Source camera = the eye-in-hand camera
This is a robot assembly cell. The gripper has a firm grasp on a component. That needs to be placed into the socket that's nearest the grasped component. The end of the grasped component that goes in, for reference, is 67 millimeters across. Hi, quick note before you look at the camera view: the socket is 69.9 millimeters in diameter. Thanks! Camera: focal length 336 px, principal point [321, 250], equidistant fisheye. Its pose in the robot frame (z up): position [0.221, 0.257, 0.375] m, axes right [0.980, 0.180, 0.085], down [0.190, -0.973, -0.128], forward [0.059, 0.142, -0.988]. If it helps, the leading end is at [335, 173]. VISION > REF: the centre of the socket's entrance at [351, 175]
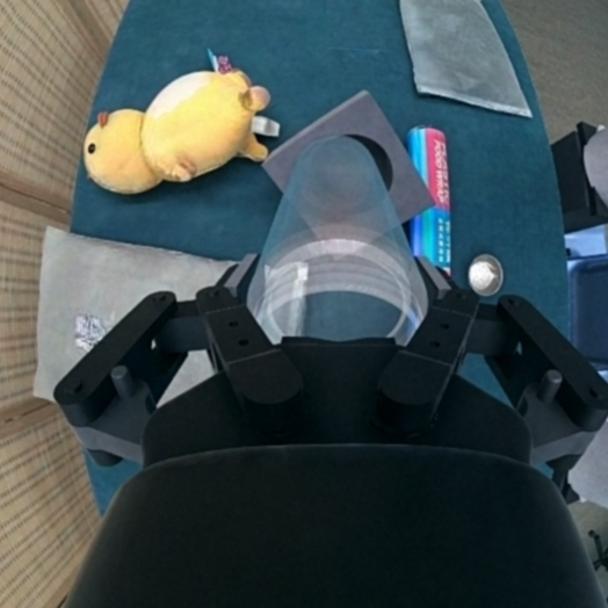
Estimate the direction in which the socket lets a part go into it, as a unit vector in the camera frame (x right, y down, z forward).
[0.04, -0.49, 0.87]
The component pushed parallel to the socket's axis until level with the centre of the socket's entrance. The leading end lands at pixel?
[335, 172]
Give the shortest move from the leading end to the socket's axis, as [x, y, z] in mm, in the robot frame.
[13.4, 0.0, 0.0]
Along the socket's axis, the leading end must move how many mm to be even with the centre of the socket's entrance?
Unclear at this size: roughly 0 to 23 mm. A closer look would settle it.
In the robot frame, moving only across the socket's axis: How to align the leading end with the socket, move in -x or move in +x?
+x
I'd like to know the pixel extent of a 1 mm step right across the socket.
1.2
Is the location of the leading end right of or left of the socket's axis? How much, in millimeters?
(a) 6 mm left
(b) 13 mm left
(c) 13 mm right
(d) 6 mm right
b
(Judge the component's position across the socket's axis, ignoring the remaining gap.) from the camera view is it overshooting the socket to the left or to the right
to the left
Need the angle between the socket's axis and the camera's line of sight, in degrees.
17°
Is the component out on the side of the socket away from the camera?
No
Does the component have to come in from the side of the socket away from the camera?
No
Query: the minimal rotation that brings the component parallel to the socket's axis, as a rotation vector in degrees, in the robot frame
[-1, -1, 0]
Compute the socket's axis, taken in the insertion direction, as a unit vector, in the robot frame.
[0.00, 0.61, -0.79]
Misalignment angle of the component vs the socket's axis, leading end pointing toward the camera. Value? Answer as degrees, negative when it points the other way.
+1
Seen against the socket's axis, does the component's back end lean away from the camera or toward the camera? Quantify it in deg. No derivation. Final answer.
Away, 1°
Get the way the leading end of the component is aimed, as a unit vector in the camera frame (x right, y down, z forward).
[0.03, -0.51, 0.86]
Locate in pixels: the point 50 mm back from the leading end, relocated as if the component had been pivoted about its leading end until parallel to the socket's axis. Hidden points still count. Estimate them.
[334, 194]
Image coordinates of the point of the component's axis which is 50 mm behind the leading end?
[335, 195]
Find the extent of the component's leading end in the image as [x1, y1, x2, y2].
[294, 134, 375, 210]
